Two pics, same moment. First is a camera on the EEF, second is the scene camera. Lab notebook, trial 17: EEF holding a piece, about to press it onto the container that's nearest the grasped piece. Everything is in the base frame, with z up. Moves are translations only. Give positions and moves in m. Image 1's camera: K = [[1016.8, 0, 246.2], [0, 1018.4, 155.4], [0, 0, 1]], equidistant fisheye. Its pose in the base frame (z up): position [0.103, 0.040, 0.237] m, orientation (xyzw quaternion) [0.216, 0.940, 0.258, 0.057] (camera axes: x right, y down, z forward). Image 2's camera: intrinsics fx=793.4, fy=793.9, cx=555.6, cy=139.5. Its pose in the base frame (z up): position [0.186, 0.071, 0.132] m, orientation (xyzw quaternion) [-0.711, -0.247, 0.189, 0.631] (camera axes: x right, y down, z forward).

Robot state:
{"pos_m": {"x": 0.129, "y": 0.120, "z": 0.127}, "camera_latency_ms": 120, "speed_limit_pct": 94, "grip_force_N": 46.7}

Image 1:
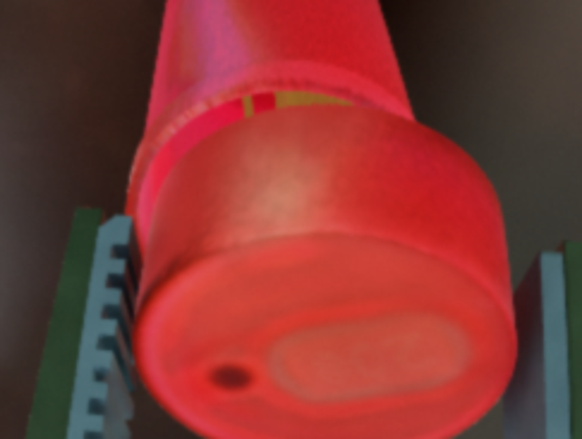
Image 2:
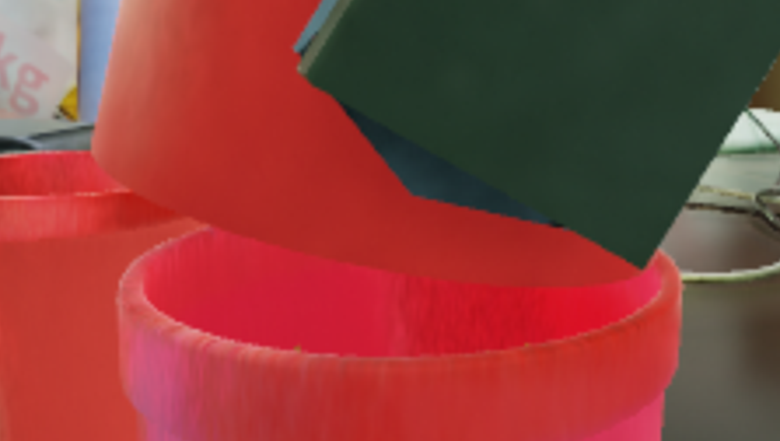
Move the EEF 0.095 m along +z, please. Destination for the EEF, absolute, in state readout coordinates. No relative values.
{"x": 0.129, "y": 0.120, "z": 0.222}
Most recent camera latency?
120 ms
